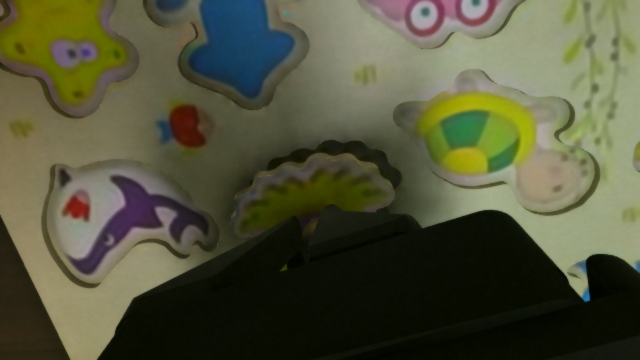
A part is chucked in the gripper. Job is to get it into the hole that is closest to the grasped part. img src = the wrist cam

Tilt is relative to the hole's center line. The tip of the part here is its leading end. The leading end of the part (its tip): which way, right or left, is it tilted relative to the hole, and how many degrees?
Left, 2.7°
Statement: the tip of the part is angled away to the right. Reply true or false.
false
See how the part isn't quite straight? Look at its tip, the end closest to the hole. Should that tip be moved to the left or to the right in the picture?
Right
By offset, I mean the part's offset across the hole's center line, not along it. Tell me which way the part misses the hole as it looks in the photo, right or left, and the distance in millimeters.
Left, 4.0 millimeters
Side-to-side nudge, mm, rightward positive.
4.0 mm
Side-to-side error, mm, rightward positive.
-4.0 mm
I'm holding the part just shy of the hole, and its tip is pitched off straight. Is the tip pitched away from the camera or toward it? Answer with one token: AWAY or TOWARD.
TOWARD
